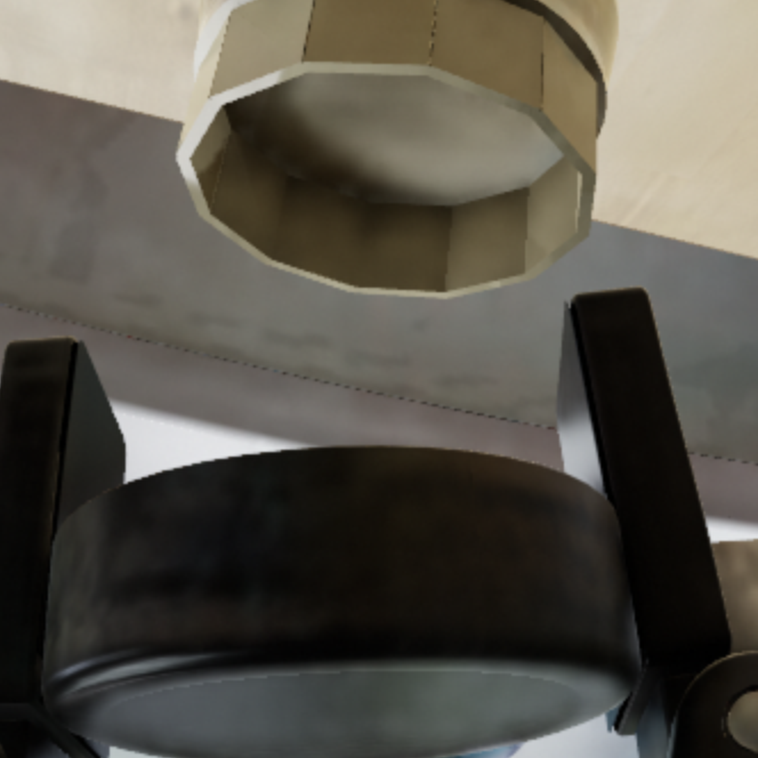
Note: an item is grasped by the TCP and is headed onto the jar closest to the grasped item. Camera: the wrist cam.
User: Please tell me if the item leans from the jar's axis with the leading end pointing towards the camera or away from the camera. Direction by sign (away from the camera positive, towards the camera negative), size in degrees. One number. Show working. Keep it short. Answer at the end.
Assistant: If it were straight, the item would be seen about 75° from end-on
It's seen about 69° from end-on
Its back end leans 75 - 69 = 6° towards the camera, so its leading end points away from the camera
Final answer: 6
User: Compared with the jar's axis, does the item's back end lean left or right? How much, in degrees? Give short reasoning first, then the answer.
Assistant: Leading end at x=336, y=555
10 mm back along its center line: x=341, y=665
If it were straight, that would be at x=319, y=666
The difference has a component of 21.4 px right
At about 12.03 px/mm, that's 21.4 / 12.03 = 1.8 mm
Its back end leans asin(1.8 / 10) = 10° that way, so its leading end points left
Final answer: right, 10°
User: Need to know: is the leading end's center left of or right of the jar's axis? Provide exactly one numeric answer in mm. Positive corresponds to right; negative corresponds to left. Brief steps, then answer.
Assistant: Leading end at x=336, y=555, jar at x=384, y=197
Gap along the axis ≈ 37.1 mm
Pushed straight on, it lands at x=387, y=199
Its miss has a component of 2.8 px right
Scale that way ≈ 9.88 px/mm
Offset = 2.8 / 9.88 = 0.3 mm
Final answer: 0.3
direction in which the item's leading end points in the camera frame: [-0.03, -0.75, 0.66]
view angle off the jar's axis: 57°
